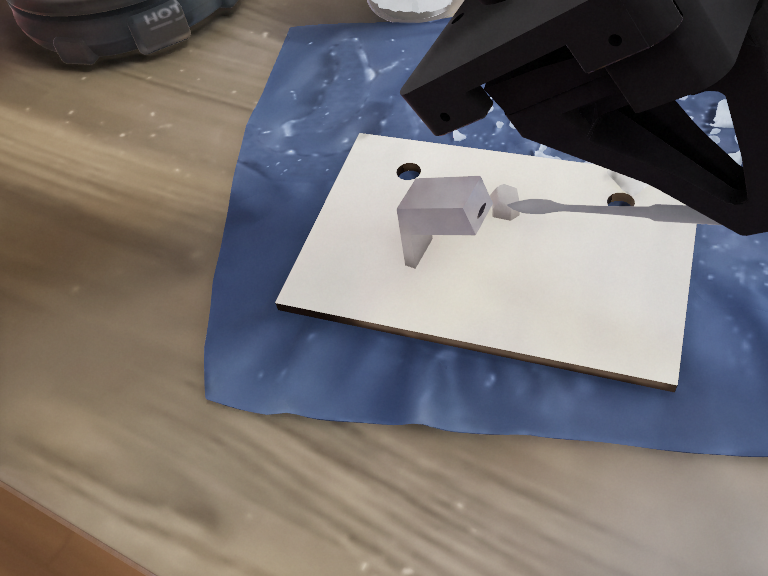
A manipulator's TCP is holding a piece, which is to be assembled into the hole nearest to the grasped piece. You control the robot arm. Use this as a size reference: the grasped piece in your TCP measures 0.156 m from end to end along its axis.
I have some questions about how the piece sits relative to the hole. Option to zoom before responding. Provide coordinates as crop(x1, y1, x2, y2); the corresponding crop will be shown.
crop(450, 130, 590, 270)
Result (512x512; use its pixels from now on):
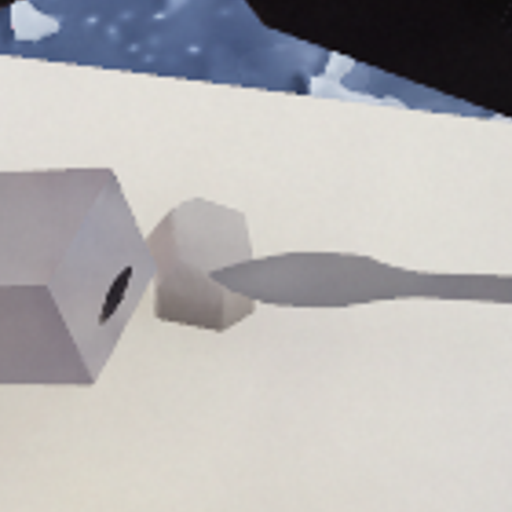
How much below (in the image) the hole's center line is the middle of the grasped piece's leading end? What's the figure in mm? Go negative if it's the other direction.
-1.9
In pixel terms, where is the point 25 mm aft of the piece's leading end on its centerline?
x=462, y=288
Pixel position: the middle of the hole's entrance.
x=115, y=294
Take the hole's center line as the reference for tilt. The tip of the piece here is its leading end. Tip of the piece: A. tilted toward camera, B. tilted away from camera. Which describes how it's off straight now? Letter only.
A
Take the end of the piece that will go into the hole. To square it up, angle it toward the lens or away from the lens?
Away from the lens
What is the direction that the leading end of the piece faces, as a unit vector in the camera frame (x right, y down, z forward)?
[-0.82, -0.12, 0.57]
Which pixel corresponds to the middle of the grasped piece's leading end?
x=209, y=273
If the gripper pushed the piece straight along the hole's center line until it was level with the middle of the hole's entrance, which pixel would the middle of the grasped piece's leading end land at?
x=120, y=275
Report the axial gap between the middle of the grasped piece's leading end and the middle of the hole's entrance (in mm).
9.6 mm
